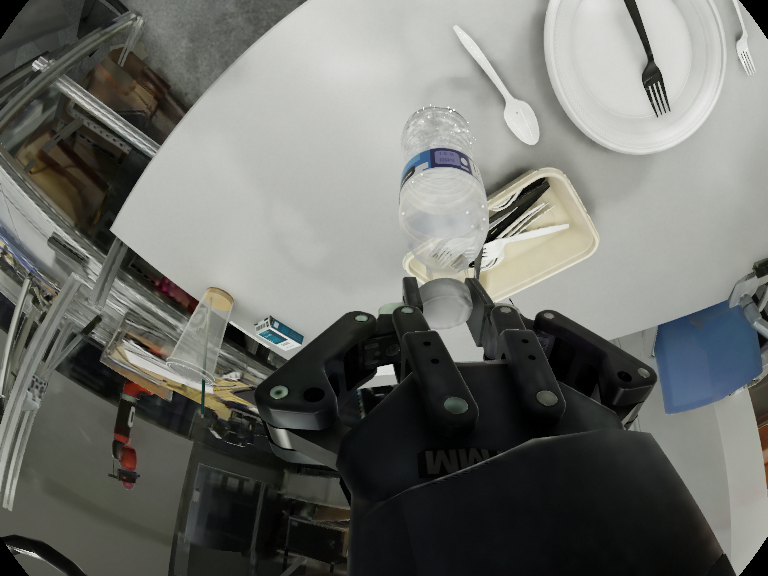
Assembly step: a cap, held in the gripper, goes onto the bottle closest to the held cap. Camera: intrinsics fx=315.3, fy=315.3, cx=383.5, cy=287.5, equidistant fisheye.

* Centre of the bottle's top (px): (447, 277)
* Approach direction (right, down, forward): [0.09, -0.79, 0.61]
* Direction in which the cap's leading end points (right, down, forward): [0.00, -0.76, 0.65]
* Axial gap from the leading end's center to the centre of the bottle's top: 15 mm
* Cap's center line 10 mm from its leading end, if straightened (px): (442, 311)
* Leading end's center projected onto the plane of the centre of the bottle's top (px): (441, 274)
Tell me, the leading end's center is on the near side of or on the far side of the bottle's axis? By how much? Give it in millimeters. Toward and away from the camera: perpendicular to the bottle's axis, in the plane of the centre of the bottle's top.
Near side, 3 mm
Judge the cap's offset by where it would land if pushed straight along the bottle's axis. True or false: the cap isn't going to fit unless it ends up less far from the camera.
False
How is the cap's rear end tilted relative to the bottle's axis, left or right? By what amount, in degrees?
Right, 6°
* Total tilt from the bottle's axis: 6°
